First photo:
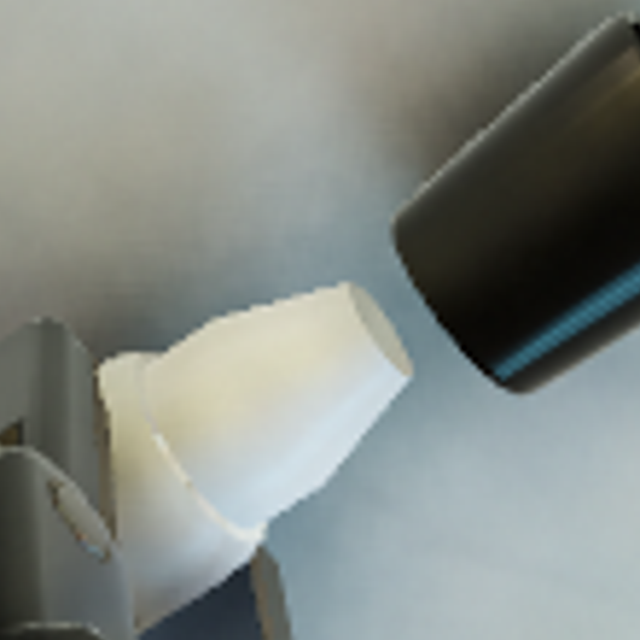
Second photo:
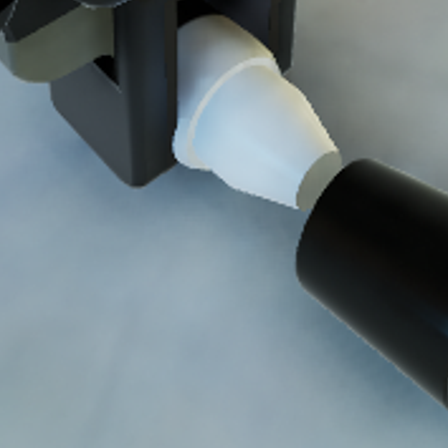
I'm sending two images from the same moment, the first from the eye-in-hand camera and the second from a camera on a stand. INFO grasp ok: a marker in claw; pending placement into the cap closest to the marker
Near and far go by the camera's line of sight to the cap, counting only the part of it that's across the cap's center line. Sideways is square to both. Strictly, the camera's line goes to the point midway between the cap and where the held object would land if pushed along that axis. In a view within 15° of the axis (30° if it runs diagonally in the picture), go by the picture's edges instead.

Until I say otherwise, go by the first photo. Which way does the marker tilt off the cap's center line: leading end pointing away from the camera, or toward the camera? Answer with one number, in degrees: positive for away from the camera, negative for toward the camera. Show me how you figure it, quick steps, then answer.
Leading end at [380, 329]
20 mm back along its center line: [160, 472]
If it were straight, that would be at [177, 484]
The difference has a component of 7.9 px toward the camera
At about 5.21 px/mm, that's 7.9 / 5.21 = 1.5 mm
Its tail end leans asin(1.5 / 20) = 4° that way, so its leading end points away from the camera
Answer: 4
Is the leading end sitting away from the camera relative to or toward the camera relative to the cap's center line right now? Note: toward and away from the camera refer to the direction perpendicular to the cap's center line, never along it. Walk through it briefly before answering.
The first photo: leading end at [380, 329], cap at [461, 305]
The second photo: leading end at [319, 180], cap at [339, 221]
Let g be the gap along the axis, d the offset away from the first photo's camera, and s the offset downward in the first photo
s ≈ -2.1 mm
In the first photo it looks 5.8 mm out along the axis: 0.97 g - 0.25 d = 5.8
In the second photo it looks -2.8 mm across the axis (down is positive): 0.79 d + 0.62 s = -2.8
Solving: g = 5.5 mm, d = -1.9 mm
Answer: toward
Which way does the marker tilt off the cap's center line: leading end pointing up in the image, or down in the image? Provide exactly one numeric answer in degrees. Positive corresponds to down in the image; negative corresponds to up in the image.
4
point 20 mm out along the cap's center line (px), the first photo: [255, 460]
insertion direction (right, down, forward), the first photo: [0.75, -0.55, -0.37]
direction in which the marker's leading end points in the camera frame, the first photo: [0.81, -0.51, -0.30]
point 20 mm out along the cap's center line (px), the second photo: [223, 148]
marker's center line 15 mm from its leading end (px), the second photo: [241, 118]
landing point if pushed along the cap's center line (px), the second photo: [352, 201]
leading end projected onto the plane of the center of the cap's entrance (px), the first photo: [438, 285]
